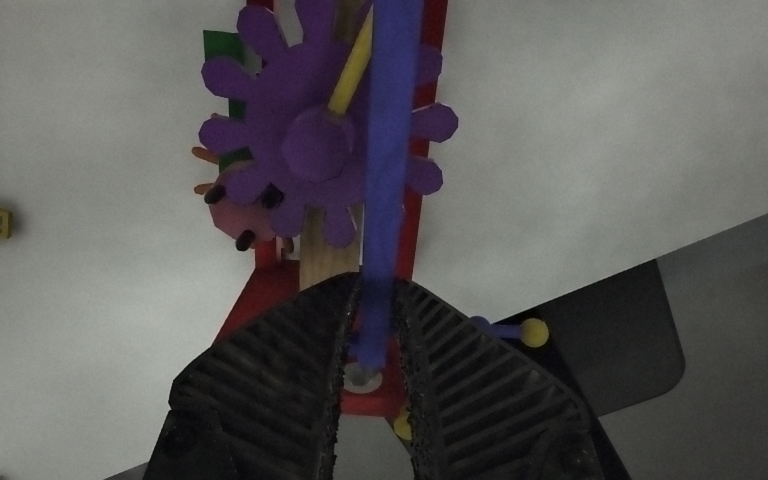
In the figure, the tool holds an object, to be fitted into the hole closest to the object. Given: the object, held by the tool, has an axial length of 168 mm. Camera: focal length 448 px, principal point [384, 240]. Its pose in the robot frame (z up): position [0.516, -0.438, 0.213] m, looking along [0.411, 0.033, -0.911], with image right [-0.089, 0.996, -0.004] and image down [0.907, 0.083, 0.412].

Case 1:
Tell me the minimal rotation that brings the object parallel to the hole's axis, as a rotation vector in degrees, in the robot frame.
[0, -14, -1]
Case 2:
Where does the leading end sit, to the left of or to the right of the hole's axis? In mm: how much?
Right, 3 mm
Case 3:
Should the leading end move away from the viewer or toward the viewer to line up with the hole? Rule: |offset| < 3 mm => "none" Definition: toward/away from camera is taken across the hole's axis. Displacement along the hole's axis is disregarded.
Away
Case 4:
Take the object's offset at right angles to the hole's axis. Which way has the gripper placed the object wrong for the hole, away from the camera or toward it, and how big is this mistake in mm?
Toward the camera, 8 mm.
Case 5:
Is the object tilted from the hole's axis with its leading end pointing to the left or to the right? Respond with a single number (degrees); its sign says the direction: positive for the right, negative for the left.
1.0
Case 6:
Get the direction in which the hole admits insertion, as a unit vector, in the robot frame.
[1.00, 0.00, 0.00]
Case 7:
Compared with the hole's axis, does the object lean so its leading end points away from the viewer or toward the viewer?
Away
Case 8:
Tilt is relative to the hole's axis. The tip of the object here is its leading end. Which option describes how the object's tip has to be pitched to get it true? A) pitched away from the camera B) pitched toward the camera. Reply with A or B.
B
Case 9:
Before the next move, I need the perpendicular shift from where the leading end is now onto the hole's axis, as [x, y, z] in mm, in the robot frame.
[0.0, -3.1, -7.8]
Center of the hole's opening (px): [359, 377]
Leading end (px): [370, 372]
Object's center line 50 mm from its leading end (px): [379, 247]
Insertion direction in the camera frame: [-0.09, 0.91, 0.42]
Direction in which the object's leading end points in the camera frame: [-0.06, 0.78, 0.62]
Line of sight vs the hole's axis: 48.2 deg
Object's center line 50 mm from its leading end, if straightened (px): [385, 223]
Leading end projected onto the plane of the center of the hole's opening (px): [368, 395]
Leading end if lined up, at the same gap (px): [361, 355]
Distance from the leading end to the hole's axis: 8 mm
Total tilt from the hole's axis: 14.0 deg
